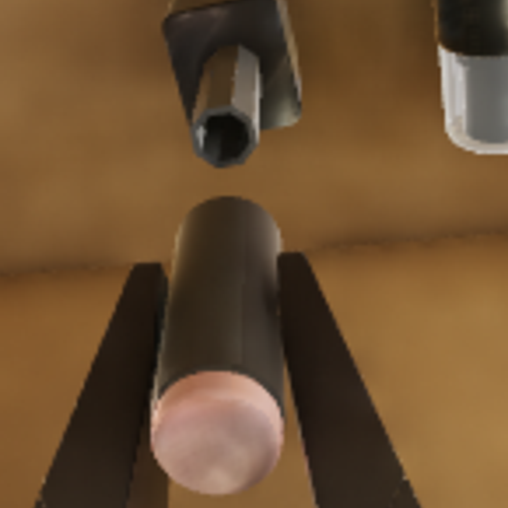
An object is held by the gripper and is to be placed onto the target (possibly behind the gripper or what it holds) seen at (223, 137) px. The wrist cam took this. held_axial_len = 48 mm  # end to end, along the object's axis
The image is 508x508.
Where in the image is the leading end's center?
[228, 243]
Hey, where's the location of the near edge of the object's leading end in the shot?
[233, 196]
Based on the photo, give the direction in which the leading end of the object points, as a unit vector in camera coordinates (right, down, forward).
[0.04, -0.35, 0.94]
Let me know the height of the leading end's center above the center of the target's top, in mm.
25.1 mm
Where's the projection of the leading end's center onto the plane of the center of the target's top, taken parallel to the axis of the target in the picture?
[234, 178]
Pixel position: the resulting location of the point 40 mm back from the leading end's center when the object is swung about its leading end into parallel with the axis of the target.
[214, 401]
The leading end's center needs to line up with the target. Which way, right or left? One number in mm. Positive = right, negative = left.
-2.8
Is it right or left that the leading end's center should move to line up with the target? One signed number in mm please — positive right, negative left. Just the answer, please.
-2.8
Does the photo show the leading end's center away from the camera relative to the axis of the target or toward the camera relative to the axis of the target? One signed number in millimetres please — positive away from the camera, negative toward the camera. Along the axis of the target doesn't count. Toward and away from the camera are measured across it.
+8.1
